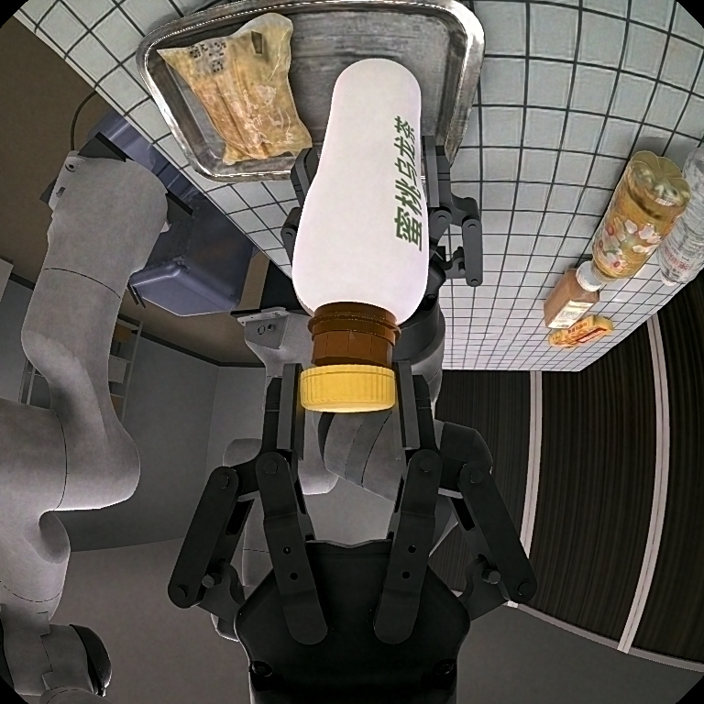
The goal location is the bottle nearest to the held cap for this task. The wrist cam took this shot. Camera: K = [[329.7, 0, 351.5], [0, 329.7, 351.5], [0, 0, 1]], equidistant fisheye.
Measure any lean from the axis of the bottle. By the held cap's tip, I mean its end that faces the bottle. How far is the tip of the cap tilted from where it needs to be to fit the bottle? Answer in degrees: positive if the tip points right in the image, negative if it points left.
-6°
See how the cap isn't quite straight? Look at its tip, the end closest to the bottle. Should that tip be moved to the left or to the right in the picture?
Right
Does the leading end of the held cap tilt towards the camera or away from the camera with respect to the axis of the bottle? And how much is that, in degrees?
1° away
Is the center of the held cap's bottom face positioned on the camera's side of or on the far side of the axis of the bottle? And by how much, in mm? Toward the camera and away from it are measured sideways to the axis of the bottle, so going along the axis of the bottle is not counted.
0.1 mm to the camera's side
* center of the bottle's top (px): [350, 366]
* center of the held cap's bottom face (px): [347, 375]
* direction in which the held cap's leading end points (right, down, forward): [-0.02, -0.96, 0.27]
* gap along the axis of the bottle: 4.0 mm
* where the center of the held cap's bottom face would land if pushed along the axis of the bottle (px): [348, 366]
